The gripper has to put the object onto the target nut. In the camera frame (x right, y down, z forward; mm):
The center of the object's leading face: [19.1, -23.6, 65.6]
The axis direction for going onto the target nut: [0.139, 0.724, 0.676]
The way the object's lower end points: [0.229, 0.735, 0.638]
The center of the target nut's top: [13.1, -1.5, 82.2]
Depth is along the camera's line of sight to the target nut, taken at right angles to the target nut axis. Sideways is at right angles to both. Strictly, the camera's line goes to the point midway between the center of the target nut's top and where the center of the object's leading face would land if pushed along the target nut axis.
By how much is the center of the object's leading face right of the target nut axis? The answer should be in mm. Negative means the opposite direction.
+9.1
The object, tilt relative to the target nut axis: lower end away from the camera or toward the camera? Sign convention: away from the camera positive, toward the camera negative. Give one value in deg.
-1
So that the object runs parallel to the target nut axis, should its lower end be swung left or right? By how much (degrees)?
left, 6°
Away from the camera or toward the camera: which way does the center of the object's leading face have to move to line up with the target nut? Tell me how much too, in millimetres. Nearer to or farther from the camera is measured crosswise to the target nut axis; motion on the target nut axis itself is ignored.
toward, 4.5 mm
